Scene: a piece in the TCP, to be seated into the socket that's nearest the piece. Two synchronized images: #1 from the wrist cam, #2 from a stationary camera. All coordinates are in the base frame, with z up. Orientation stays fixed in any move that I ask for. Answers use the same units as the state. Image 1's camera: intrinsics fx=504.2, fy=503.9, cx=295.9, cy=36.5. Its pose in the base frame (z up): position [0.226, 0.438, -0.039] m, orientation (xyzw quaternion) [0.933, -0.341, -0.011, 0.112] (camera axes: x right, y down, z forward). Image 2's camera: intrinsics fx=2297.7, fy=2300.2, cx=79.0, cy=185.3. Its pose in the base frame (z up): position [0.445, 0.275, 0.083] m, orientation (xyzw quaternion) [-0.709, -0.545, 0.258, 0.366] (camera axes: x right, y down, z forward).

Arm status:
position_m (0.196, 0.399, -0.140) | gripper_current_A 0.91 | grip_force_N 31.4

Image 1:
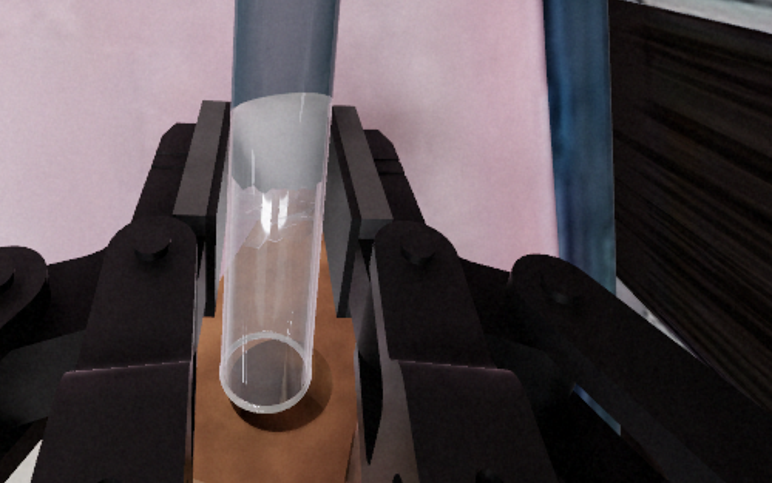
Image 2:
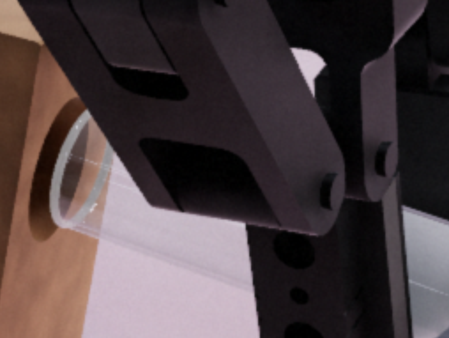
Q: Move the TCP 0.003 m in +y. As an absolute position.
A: (0.196, 0.402, -0.140)
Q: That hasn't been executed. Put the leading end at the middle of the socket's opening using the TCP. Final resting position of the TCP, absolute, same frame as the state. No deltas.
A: (0.197, 0.395, -0.140)
